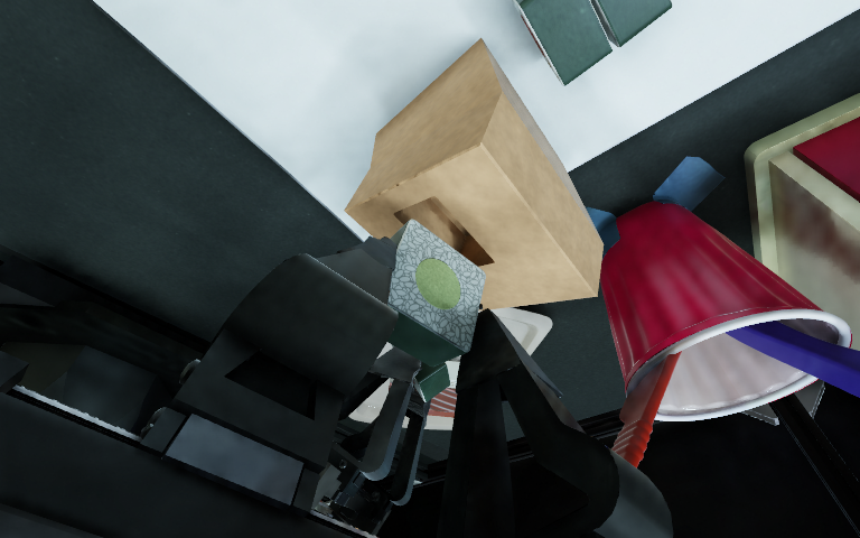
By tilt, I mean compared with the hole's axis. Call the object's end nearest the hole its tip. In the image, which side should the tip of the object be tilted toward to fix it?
Right
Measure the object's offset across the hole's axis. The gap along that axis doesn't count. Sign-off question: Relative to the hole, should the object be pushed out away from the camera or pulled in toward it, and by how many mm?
Out away from the camera, 4.1 mm
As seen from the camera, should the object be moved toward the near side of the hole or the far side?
far
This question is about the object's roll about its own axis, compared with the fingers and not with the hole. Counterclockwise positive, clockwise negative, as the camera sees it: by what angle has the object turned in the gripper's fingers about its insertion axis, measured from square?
2°
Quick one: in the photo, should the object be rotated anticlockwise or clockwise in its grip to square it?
It should be rotated clockwise in its grip.
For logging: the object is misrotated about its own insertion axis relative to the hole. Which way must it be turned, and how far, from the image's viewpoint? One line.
clockwise 14 degrees
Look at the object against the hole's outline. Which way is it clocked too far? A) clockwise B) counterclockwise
B
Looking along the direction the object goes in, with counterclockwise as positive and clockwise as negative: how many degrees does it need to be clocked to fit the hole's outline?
-14°
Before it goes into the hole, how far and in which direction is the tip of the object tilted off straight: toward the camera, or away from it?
8° away from the camera
